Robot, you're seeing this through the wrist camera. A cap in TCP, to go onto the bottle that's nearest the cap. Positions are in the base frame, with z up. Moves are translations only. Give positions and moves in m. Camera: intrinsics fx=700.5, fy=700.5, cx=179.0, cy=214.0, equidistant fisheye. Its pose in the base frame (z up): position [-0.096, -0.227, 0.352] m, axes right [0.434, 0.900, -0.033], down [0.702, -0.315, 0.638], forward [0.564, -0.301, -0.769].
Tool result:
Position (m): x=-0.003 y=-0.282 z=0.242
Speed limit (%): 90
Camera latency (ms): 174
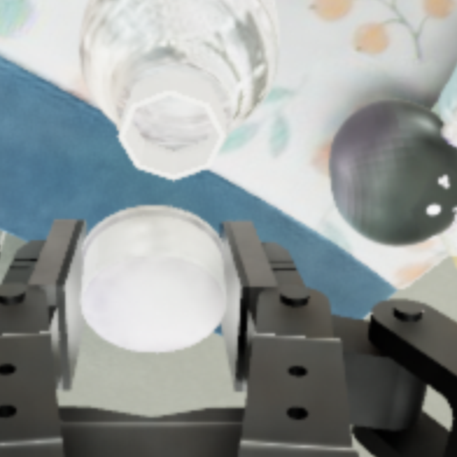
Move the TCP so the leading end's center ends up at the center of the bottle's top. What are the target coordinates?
x=-0.012 y=-0.274 z=0.211

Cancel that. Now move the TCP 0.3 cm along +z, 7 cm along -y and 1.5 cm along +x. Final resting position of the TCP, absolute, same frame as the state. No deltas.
x=0.012 y=-0.352 z=0.245
